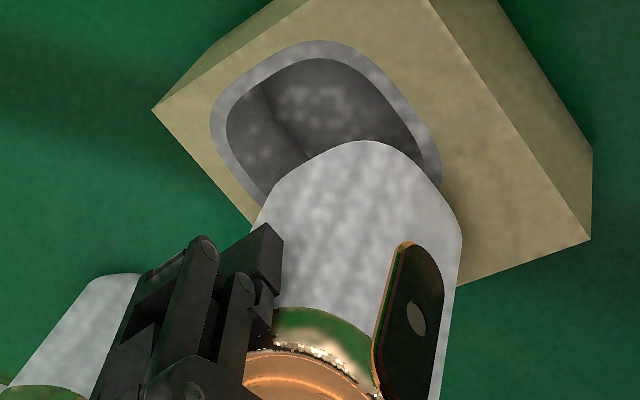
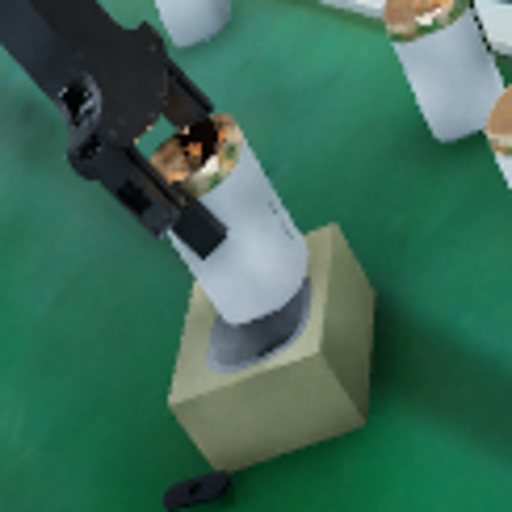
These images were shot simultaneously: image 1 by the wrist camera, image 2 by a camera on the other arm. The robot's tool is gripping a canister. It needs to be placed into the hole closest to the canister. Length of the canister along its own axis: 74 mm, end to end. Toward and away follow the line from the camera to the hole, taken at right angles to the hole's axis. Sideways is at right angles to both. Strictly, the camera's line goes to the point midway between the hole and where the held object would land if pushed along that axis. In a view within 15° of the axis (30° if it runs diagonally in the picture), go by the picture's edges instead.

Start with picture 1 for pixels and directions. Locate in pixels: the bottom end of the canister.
(364, 220)
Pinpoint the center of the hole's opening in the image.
(322, 151)
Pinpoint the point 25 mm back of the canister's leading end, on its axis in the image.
(345, 279)
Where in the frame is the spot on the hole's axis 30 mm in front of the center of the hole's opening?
(286, 218)
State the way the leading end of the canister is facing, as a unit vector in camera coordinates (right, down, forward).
[0.24, -0.58, 0.78]
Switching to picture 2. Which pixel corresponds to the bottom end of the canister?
(267, 284)
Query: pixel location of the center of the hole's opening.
(259, 321)
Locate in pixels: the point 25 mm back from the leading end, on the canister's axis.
(239, 241)
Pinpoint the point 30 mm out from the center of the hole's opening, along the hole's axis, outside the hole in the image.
(227, 269)
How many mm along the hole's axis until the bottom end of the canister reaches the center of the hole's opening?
1.8 mm
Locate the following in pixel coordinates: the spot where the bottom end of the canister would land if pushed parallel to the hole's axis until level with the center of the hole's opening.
(268, 287)
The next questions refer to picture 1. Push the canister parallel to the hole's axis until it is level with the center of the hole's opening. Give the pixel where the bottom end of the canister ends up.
(365, 216)
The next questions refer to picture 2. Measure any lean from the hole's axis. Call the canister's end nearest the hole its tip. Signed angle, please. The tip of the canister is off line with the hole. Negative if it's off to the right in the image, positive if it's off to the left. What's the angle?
-2°
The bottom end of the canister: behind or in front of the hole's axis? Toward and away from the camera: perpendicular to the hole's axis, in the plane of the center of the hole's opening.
Behind
